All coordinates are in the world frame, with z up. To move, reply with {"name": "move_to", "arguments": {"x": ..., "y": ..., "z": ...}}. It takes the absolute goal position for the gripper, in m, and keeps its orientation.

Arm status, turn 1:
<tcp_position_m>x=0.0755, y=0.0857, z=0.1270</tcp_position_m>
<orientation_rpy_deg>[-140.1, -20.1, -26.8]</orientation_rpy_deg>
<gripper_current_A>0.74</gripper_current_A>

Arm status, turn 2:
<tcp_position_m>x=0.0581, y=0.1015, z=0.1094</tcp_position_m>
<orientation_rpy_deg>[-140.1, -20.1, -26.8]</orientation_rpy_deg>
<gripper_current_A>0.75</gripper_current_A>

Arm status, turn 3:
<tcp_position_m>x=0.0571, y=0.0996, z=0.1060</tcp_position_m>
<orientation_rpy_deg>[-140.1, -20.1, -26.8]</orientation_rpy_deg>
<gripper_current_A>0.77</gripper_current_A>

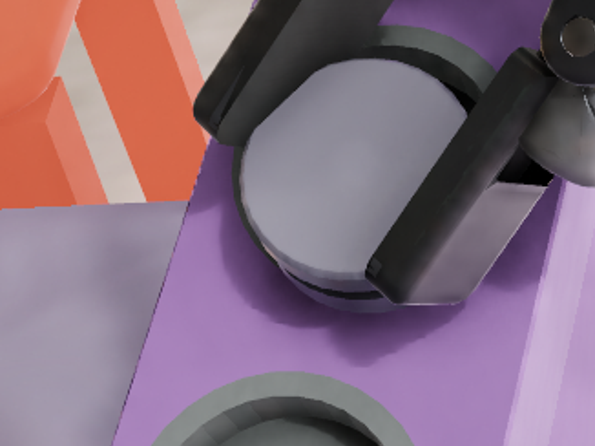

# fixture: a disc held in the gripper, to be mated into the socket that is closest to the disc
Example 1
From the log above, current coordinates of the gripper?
x=0.0571, y=0.0996, z=0.1060
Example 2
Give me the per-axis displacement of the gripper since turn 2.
x=-0.0010, y=-0.0019, z=-0.0034
